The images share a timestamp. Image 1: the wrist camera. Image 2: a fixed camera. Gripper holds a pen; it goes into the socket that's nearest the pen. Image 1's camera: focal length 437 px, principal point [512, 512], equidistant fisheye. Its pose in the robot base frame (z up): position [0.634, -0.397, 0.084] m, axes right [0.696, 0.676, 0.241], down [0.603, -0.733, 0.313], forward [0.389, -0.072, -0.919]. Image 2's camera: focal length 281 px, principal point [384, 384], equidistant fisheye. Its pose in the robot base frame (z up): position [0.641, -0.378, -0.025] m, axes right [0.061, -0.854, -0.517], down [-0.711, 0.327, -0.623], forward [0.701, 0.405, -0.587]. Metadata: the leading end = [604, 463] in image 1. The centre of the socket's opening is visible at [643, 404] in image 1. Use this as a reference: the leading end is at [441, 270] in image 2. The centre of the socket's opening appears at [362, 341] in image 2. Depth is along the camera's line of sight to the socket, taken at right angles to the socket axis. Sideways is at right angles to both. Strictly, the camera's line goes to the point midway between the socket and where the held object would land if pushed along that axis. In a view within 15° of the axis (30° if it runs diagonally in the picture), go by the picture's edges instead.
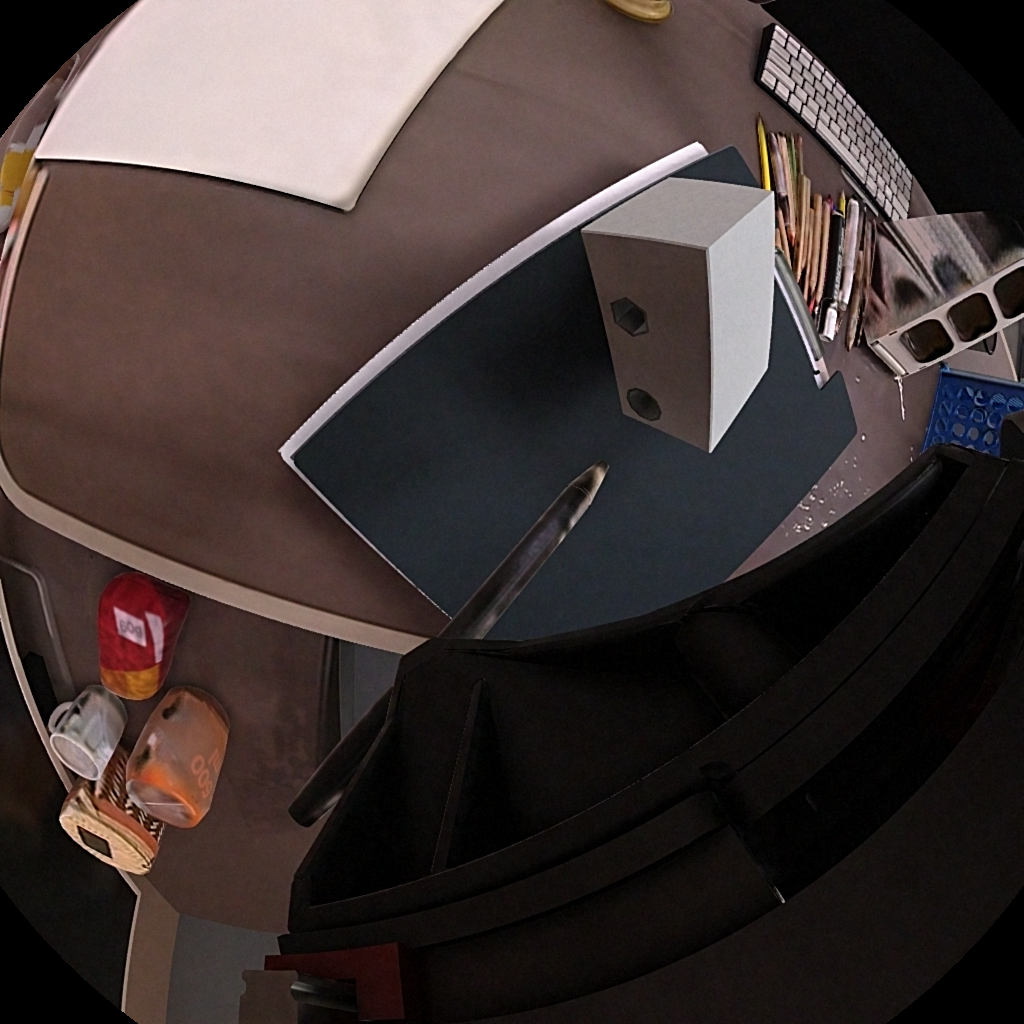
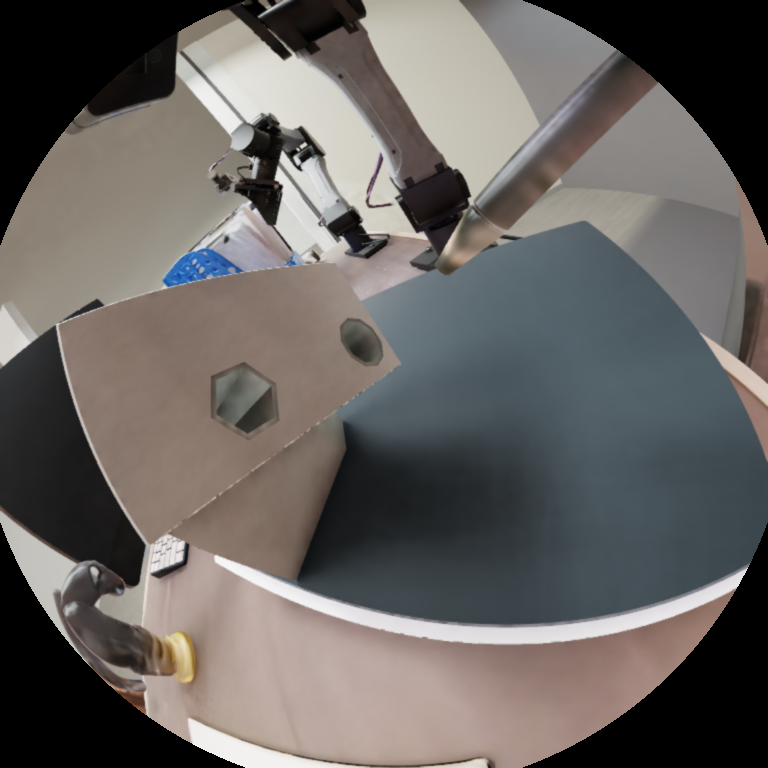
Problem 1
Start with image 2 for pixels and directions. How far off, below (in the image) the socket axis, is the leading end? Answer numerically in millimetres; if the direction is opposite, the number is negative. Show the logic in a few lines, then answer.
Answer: Leading end at [441, 270], socket at [362, 341]
Gap along the axis ≈ 30.0 mm
Pushed straight in, it lands at [360, 331]
Its miss has a component of 9.0 px up in the image
Scale that way ≈ 3.46 px/mm
Offset = 9.0 / 3.46 = 2.6 mm
=> -2.6

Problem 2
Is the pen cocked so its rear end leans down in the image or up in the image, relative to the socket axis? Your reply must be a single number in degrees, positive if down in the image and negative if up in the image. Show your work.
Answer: Leading end at [441, 270]
30 mm back along its center line: [526, 176]
If it were straight, that would be at [545, 199]
The difference has a component of 28.5 px up in the image
At about 4.91 px/mm, that's 28.5 / 4.91 = 5.8 mm
Its rear end leans asin(5.8 / 30) = 11° that way, so its leading end points down in the image
=> -11

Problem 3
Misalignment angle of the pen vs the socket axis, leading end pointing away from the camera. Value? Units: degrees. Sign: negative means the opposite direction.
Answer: 11

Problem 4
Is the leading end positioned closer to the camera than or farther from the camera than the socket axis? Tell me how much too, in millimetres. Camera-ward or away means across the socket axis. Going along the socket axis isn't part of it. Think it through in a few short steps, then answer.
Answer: Image 2: leading end at [441, 270], socket at [362, 341]
Image 1: leading end at [604, 463], socket at [643, 404]
Let g be the gap along the axis, d the offset away from image 2's camera, and s the offset downward in image 2
s ≈ -2.6 mm
In image 2 it looks 25.2 mm out along the axis: 0.8 g + 0.6 d + 0.01 s = 25.2
In image 1 it looks 3.4 mm across the axis (right is positive): 0.66 d - 0.75 s = 3.4
Solving: g = 29.9 mm, d = 2.2 mm
=> 2.2 mm farther
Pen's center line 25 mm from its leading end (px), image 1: [566, 510]
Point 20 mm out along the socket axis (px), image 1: [613, 438]
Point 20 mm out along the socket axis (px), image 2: [414, 302]
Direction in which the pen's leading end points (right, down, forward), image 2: [-0.46, 0.44, 0.77]
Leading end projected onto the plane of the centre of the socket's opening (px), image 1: [650, 410]
